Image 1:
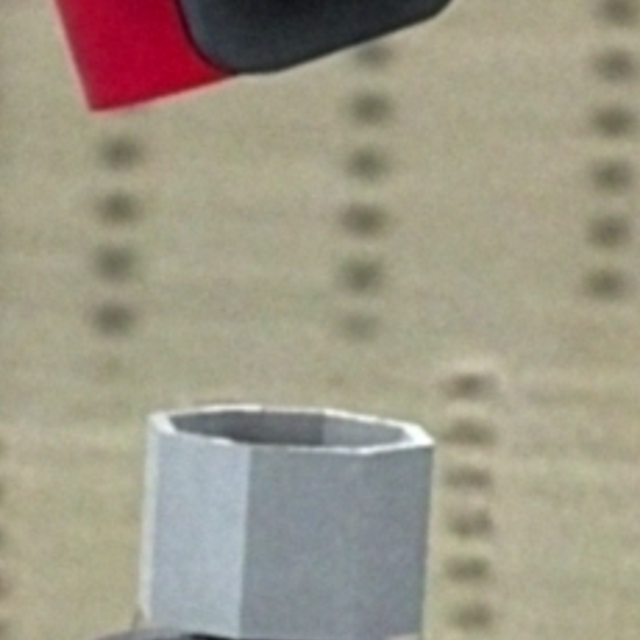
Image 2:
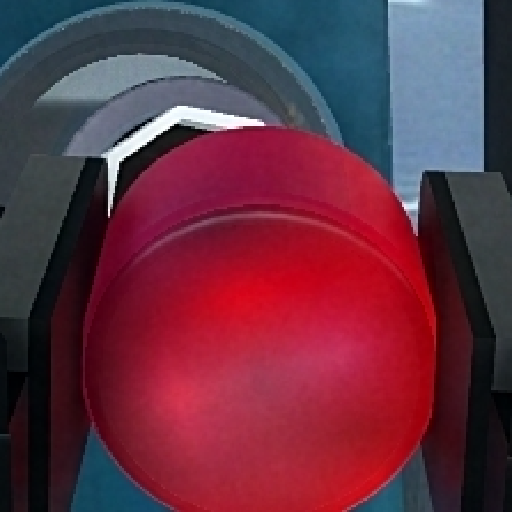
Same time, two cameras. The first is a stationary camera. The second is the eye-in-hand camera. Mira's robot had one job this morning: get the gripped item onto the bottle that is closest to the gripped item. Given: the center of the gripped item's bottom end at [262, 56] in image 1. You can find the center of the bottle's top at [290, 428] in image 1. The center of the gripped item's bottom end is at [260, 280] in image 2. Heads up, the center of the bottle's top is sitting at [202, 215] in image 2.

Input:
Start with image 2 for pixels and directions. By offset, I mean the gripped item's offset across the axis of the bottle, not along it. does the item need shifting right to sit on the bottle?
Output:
no

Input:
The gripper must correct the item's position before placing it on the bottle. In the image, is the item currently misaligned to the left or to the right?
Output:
To the right

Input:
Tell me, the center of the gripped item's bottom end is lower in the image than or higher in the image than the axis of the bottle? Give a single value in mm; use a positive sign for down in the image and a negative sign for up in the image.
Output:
5.2

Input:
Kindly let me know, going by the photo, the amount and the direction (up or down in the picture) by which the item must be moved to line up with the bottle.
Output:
Up, 5.2 mm

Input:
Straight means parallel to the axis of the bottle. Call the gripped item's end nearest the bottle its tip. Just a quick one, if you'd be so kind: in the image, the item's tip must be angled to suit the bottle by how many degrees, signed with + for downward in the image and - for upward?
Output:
+19°
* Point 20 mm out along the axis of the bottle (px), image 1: [305, 189]
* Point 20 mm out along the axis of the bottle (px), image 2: [222, 220]
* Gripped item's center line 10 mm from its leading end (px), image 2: [260, 326]
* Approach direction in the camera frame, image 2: [-0.13, 0.12, 0.98]
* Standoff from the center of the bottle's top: 31.2 mm
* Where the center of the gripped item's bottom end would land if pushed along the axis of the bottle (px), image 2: [221, 262]
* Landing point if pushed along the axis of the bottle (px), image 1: [239, 432]
